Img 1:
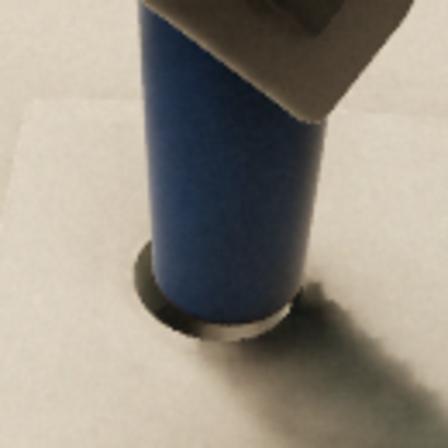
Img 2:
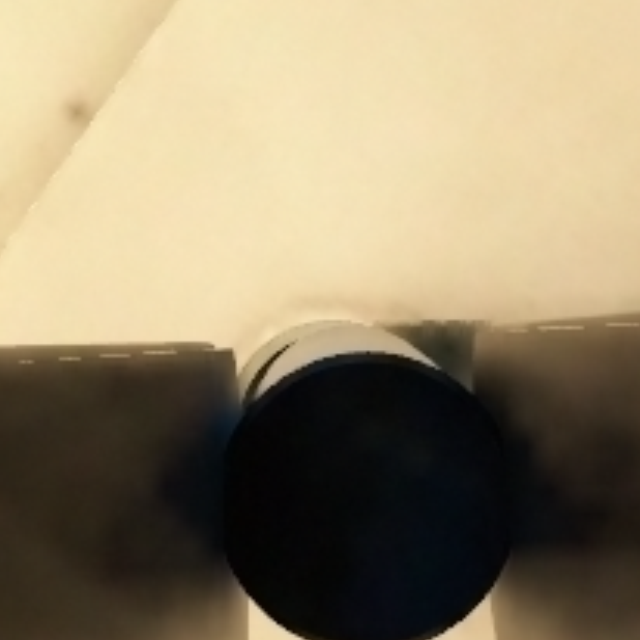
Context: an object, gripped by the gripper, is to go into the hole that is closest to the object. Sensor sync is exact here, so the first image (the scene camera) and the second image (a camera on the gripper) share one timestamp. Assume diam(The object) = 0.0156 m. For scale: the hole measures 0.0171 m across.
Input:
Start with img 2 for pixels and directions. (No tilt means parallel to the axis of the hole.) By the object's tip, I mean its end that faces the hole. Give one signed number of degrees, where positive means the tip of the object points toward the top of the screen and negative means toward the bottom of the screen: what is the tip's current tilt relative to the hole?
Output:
5.7

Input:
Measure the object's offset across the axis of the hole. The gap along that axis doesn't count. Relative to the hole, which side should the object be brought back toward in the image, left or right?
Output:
Left

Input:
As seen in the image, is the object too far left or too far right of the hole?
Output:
Too far right

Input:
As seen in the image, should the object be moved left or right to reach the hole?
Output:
Left
